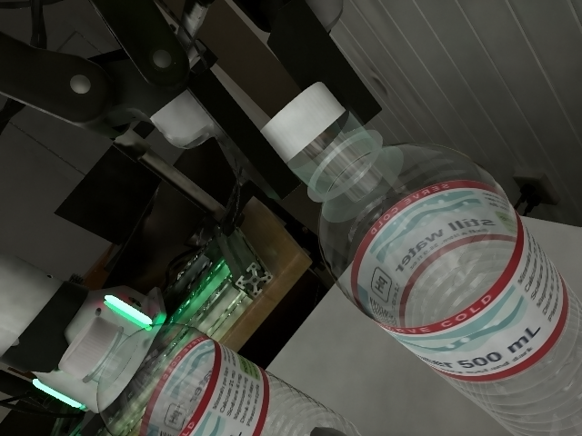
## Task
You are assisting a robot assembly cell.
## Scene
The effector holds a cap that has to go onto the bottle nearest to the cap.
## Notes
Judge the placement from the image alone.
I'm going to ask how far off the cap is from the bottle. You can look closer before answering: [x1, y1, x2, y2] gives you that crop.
[230, 50, 430, 250]
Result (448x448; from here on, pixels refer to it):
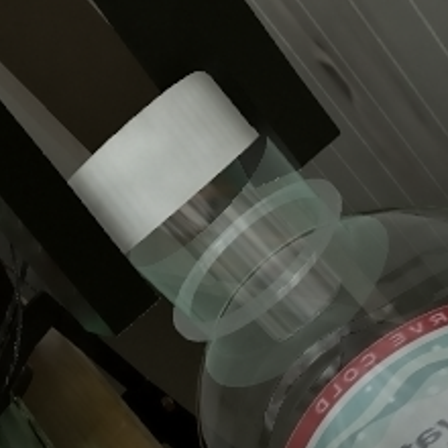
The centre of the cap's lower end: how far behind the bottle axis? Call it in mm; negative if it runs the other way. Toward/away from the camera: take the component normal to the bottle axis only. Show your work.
Bottom at (178, 204), bottle at (248, 254)
Gap along the axis ≈ 11.3 mm
Pushed straight on, it lands at (231, 260)
Its miss has a component of 6.9 px away from the viewer
Scale that way ≈ 2.74 px/mm
Offset = 6.9 / 2.74 = 2.5 mm
Answer: 2.5
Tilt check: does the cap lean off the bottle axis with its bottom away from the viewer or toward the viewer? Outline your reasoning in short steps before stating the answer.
If it were straight, the cap would be seen about 74° from end-on
It's seen about 88° from end-on
Its tail end leans 88 - 74 = 14° away from the viewer, so its bottom points toward the viewer
Answer: Toward
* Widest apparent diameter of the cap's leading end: 209 px
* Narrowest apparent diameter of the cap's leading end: 6 px
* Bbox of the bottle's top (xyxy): [171, 178, 335, 335]
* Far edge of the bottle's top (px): (222, 229)
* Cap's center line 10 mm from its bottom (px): (129, 146)
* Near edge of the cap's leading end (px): (181, 206)
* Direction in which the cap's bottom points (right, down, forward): [0.65, 0.74, 0.16]
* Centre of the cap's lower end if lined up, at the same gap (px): (193, 197)
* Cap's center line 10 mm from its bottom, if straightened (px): (126, 151)
